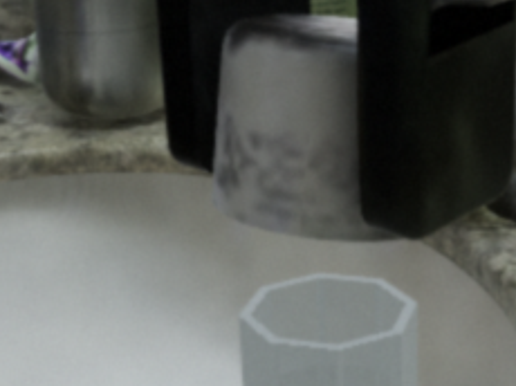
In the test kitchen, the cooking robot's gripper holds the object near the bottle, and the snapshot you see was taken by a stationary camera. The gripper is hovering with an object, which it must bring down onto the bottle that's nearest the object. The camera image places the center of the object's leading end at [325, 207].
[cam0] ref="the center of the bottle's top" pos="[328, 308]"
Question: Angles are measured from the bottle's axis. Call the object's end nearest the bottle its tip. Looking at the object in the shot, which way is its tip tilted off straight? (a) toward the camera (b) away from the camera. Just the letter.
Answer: a

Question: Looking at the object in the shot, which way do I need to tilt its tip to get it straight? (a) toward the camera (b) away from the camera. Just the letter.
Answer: b
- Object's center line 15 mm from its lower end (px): [337, 88]
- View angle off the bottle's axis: 64°
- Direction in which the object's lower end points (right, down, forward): [-0.09, 0.94, 0.34]
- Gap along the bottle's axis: 0.0139 m
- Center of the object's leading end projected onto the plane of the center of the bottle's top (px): [328, 307]
